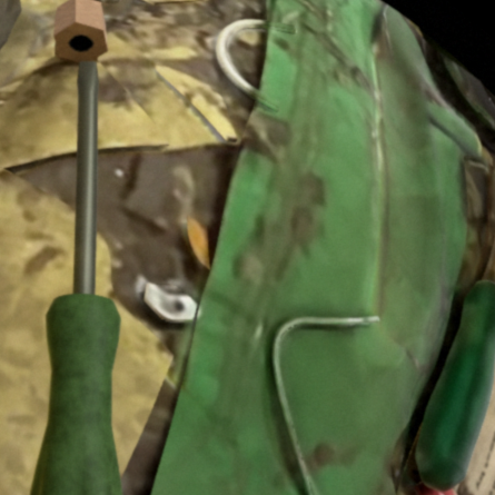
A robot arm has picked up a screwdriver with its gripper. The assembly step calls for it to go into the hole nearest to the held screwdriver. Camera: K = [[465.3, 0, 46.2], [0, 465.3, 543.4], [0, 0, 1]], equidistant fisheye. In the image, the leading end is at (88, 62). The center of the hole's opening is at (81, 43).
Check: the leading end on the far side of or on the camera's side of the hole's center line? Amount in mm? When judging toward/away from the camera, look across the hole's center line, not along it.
Camera's side, 3.7 mm

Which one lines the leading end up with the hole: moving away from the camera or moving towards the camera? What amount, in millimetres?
Away, 3.7 mm

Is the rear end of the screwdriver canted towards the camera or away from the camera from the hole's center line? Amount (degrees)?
Away, 18 deg

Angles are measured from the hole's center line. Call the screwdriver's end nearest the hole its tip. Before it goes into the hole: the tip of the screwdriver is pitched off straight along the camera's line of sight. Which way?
Toward the lens

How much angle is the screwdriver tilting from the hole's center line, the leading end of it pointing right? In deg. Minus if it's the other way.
1

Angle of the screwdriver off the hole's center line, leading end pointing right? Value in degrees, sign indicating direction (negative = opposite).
1

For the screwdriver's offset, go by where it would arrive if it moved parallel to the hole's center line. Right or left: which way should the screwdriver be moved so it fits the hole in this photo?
left

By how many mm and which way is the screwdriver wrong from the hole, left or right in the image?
1.8 mm right
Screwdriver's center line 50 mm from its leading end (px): (86, 211)
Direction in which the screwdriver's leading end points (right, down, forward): [0.04, -0.97, -0.24]
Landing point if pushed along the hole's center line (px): (87, 33)
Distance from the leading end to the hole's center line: 4.1 mm
